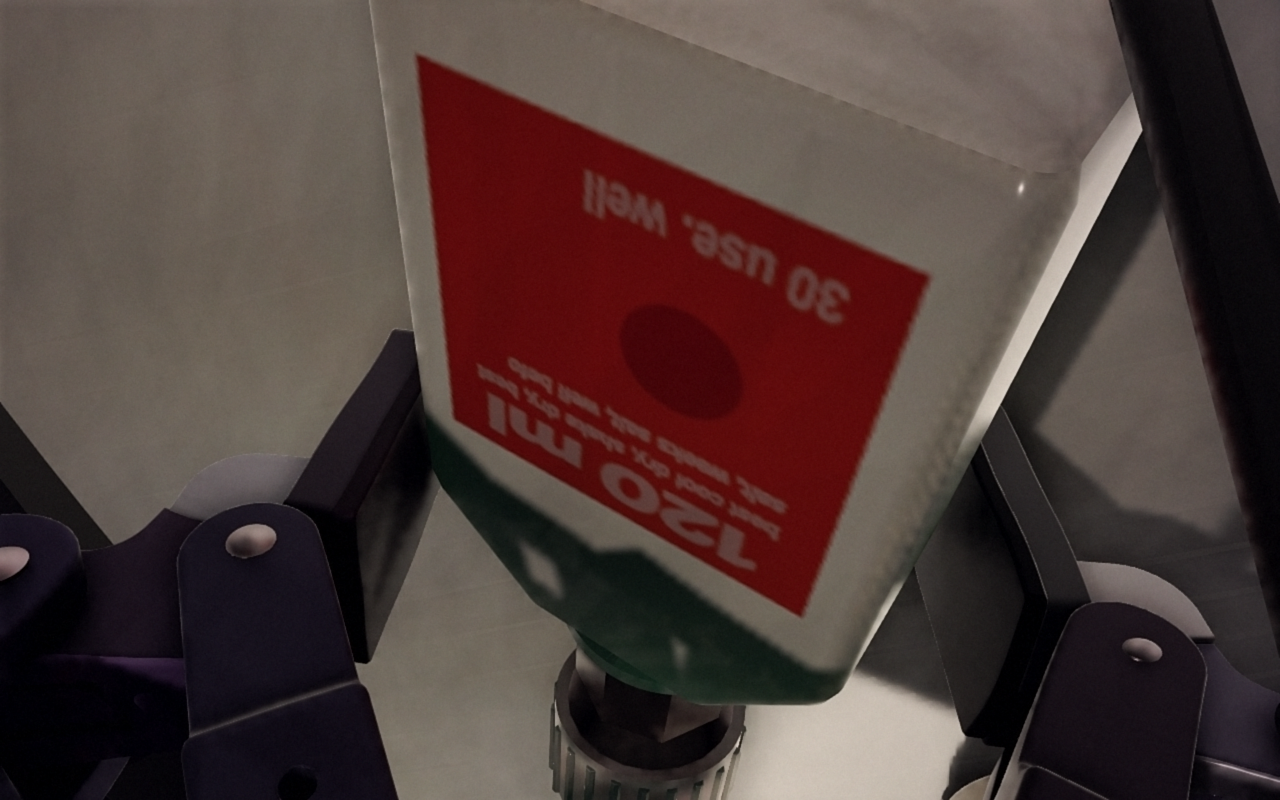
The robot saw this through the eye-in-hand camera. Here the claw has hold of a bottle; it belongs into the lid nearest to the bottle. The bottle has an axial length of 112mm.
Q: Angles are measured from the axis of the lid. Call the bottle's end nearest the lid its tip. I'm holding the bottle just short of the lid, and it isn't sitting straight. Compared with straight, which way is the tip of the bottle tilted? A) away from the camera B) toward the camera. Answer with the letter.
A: A
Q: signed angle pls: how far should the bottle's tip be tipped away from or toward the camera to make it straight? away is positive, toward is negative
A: -10°
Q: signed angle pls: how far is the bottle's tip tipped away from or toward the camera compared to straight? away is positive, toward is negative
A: +10°
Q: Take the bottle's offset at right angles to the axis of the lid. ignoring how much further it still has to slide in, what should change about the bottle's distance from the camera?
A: make it closer
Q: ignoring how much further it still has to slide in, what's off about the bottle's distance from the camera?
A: it's too far
